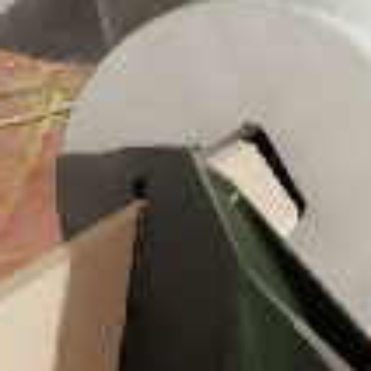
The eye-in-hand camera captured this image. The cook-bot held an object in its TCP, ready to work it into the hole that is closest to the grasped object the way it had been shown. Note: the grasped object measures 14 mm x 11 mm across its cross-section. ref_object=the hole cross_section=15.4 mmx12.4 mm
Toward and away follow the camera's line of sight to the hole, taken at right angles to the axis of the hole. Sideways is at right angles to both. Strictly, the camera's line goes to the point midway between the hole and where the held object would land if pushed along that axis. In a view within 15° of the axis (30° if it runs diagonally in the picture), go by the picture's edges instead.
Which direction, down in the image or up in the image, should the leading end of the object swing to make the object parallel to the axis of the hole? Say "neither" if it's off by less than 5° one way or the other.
neither

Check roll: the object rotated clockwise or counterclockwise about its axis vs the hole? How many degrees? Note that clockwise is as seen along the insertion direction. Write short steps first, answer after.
Across its leading end, its midline runs from (197, 170) to (252, 250)
Matched to the hole, that would run from (200, 169) to (249, 252)
So it's rolled about 4° counterclockwise
Answer: Counterclockwise, 4°

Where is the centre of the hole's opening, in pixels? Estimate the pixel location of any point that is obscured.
(226, 198)

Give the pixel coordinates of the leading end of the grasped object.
(224, 210)

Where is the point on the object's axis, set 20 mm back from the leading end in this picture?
(172, 254)

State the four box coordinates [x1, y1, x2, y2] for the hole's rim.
[147, 116, 311, 274]

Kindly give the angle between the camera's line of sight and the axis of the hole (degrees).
18°

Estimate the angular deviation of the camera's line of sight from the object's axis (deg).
18°

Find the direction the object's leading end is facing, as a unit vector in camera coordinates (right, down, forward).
[0.34, -0.26, 0.90]

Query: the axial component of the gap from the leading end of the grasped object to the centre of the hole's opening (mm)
2.5 mm

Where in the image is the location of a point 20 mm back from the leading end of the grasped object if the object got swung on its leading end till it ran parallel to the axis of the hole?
(164, 242)

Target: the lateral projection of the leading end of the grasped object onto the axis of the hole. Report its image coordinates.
(220, 201)

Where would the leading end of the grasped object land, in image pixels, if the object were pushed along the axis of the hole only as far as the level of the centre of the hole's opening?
(231, 207)
